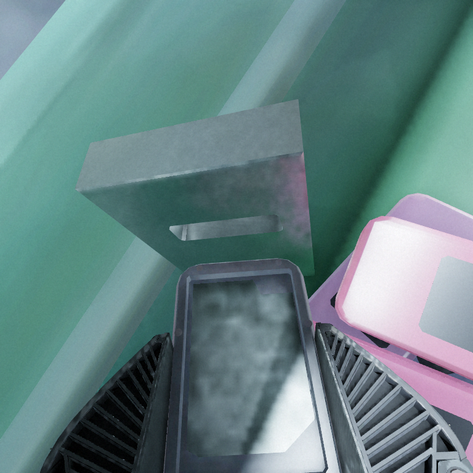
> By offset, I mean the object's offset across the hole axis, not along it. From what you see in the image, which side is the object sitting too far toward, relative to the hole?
The right
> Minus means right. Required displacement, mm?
7.3 mm
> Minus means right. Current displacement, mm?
-7.3 mm
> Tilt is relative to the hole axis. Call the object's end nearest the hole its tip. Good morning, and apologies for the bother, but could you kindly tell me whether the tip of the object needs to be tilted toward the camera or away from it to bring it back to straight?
Toward
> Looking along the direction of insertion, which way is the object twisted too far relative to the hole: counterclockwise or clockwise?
clockwise
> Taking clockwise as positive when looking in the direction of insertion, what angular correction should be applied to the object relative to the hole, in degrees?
-12°
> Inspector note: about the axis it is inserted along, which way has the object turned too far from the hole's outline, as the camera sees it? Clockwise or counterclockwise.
clockwise
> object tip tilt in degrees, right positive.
-4
